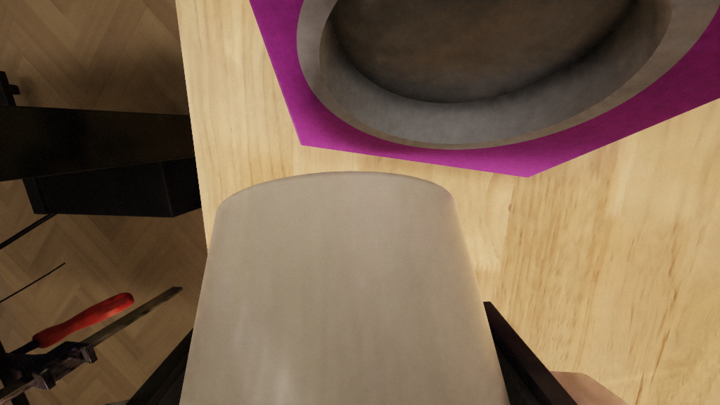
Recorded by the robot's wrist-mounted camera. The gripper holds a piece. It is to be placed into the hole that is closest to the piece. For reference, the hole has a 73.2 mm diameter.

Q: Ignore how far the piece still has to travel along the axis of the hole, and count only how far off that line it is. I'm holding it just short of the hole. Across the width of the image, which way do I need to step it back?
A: To the right.

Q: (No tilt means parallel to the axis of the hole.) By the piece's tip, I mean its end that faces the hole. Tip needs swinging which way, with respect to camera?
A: Toward the camera.

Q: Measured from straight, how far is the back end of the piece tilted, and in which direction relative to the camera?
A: 6°, toward the camera

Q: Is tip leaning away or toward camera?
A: away

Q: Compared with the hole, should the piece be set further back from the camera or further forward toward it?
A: Further forward

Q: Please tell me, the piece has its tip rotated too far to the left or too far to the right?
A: Too far to the left.
